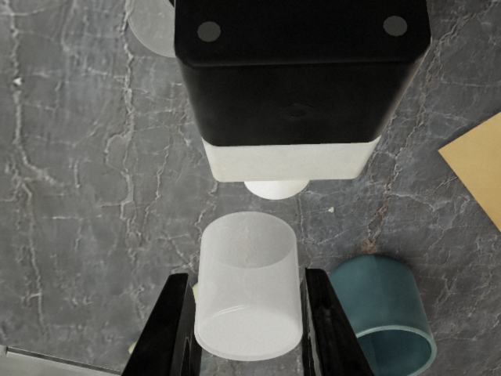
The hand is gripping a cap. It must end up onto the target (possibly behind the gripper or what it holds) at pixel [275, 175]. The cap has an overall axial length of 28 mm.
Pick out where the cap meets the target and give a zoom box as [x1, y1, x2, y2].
[120, 110, 370, 360]
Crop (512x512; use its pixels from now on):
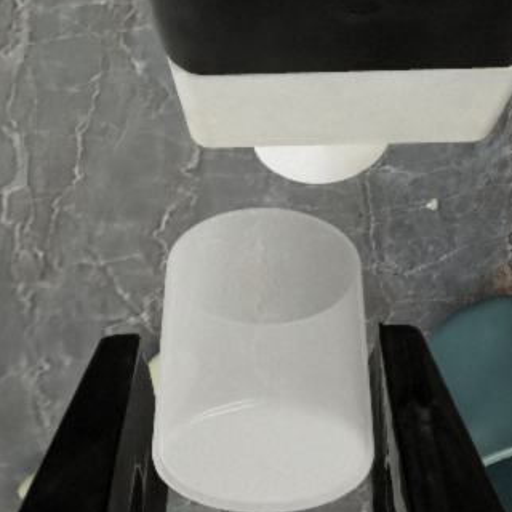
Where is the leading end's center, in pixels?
(263, 270)
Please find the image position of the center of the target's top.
(318, 134)
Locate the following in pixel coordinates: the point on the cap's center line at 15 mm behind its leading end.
(263, 369)
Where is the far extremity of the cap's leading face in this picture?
(267, 326)
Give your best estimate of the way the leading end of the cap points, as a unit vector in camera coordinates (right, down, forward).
[0.00, -0.72, 0.69]
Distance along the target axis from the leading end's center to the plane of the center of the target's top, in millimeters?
30.2 mm
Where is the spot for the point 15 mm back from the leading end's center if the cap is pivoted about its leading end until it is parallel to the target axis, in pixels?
(263, 358)
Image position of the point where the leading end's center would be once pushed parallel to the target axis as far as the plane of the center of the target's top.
(265, 133)
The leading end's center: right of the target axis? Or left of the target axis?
Left
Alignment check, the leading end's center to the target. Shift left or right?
Right
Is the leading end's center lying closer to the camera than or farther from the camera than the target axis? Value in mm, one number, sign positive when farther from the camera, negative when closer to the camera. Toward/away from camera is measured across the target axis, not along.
-0.6
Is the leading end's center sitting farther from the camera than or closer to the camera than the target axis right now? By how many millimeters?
0.6 mm closer
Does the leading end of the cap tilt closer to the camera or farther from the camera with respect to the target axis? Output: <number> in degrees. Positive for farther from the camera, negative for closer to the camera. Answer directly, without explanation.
-8
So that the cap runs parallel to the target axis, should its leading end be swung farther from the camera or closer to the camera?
Farther
